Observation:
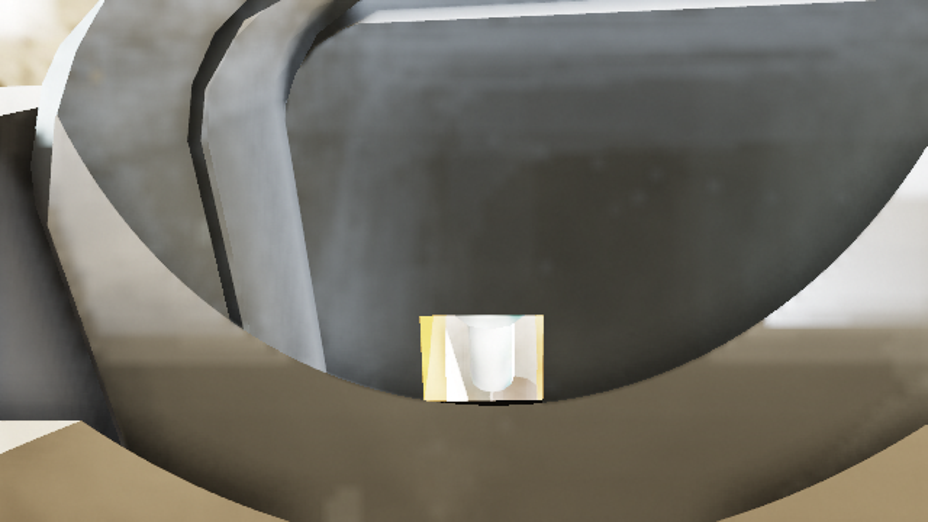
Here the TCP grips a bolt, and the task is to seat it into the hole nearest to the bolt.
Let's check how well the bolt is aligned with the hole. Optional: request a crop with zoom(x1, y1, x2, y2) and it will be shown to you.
zoom(390, 300, 540, 450)
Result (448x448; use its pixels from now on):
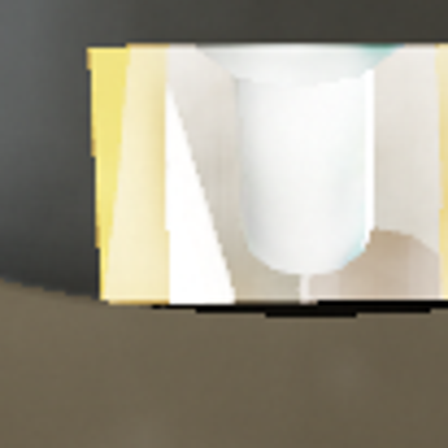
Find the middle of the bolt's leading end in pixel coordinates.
(306, 225)
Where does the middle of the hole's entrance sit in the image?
(375, 287)
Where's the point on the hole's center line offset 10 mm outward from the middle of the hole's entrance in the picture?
(373, 206)
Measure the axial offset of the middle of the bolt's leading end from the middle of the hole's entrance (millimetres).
2.1 mm
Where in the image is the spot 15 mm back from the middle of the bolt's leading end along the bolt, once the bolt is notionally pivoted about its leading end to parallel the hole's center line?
(298, 99)
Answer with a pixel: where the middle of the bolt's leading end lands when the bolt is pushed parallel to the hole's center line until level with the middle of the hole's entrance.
(307, 242)
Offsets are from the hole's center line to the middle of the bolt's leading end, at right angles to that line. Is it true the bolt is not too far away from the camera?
No
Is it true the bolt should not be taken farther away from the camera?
Yes
